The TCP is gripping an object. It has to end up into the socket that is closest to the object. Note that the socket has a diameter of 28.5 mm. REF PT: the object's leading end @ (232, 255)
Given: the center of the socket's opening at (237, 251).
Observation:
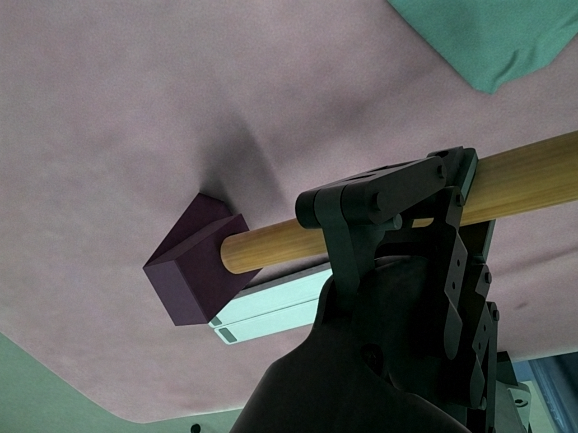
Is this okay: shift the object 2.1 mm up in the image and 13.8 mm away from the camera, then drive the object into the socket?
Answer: No. Swing the object's rear end 4° toward the camera, pivoting on its leading end. Then make that move, and push it straight in.
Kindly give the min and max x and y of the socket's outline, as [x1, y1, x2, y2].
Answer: [223, 232, 250, 269]
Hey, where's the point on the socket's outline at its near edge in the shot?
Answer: (224, 254)
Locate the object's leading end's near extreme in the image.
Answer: (220, 258)
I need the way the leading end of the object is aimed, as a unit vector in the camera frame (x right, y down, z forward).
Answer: [-0.83, 0.25, 0.50]
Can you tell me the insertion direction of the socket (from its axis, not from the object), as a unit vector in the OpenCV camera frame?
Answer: [-0.80, 0.22, 0.56]
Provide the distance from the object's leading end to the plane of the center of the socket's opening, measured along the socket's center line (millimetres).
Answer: 7.3
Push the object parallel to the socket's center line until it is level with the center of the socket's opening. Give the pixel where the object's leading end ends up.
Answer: (225, 256)
